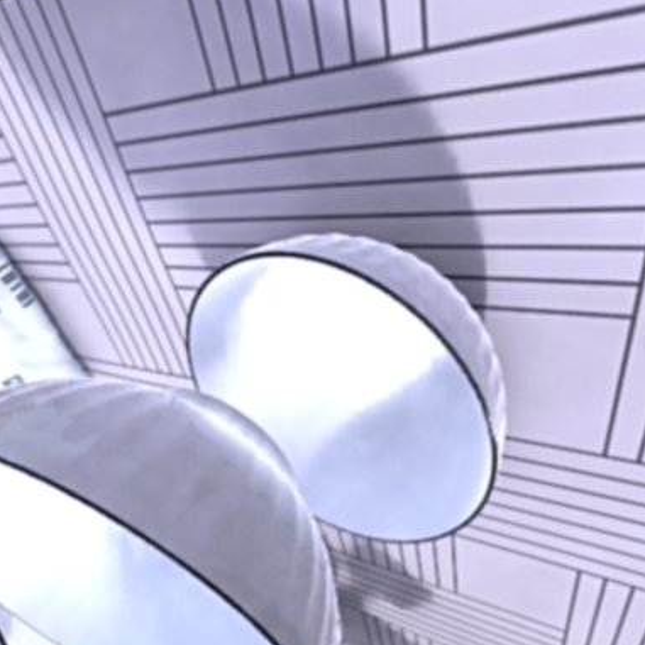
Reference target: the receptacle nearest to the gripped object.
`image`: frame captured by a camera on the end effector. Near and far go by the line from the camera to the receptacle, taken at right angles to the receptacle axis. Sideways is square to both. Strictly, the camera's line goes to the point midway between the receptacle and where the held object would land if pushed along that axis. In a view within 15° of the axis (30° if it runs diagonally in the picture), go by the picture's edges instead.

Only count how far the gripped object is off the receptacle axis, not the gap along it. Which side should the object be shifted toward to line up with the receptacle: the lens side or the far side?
the far side
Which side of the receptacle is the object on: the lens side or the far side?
the lens side
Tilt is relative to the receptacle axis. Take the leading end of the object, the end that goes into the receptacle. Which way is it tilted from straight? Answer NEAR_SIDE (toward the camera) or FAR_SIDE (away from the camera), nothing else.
FAR_SIDE
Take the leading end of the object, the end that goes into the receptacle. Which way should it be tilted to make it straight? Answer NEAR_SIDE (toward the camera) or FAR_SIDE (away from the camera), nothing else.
NEAR_SIDE
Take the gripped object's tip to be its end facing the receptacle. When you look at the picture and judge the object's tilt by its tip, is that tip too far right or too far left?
The tip is too far left.
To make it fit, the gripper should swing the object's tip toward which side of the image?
Right
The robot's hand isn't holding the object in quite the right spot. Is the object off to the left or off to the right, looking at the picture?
It's off to the left.
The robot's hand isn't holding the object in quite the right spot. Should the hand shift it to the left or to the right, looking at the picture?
It should shift it to the right.
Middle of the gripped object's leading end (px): (213, 463)
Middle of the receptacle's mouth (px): (323, 424)
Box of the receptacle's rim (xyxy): [189, 257, 491, 540]
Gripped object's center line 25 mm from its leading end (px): (168, 527)
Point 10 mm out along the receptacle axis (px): (307, 443)
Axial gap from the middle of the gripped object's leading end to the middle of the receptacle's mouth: 41 mm
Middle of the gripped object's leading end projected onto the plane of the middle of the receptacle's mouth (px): (289, 381)
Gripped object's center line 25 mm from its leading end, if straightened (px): (158, 524)
